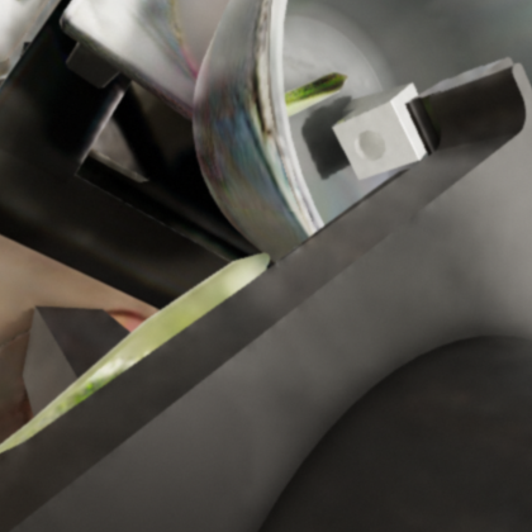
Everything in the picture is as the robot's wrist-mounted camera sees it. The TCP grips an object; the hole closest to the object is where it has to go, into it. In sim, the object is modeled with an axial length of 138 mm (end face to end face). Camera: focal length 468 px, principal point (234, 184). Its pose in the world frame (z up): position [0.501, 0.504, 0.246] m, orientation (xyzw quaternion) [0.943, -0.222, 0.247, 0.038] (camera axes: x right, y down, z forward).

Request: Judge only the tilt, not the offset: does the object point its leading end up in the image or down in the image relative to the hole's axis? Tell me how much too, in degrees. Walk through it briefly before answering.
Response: Leading end at (266, 256)
30 mm back along its center line: (217, 300)
If it were straight, that would be at (221, 300)
The difference has a component of 1.5 px down in the image
At about 2.18 px/mm, that's 1.5 / 2.18 = 0.7 mm
Its rear end leans asin(0.7 / 30) = 1° that way, so its leading end points up in the image
=> 1 deg up

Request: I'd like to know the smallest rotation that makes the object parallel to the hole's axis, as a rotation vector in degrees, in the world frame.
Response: [0, 4, 1]

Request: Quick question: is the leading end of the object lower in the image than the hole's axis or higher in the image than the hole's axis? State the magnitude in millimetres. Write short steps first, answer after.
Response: Leading end at (266, 256), hole at (369, 146)
Gap along the axis ≈ 117.8 mm
Pushed straight in, it lands at (371, 152)
Its miss has a component of 6.3 px down in the image
Scale that way ≈ 1.61 px/mm
Offset = 6.3 / 1.61 = 3.9 mm
=> 3.9 mm lower

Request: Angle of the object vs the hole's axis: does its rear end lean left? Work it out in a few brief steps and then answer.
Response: Leading end at (266, 256)
30 mm back along its center line: (217, 300)
If it were straight, that would be at (221, 300)
The difference has a component of 5.0 px left
At about 2.58 px/mm, that's 5.0 / 2.58 = 1.9 mm
Its rear end leans asin(1.9 / 30) = 4° that way, so its leading end points right
=> Yes

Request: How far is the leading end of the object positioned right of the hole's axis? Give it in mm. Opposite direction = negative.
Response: 1.6

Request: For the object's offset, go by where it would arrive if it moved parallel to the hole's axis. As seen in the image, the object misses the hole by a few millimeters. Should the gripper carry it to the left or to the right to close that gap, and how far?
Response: To the left, 1.6 mm

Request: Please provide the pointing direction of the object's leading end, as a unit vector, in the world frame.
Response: [0.96, -0.01, -0.28]
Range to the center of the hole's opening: 28.0 cm
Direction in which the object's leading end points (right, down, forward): [0.62, -0.40, 0.68]
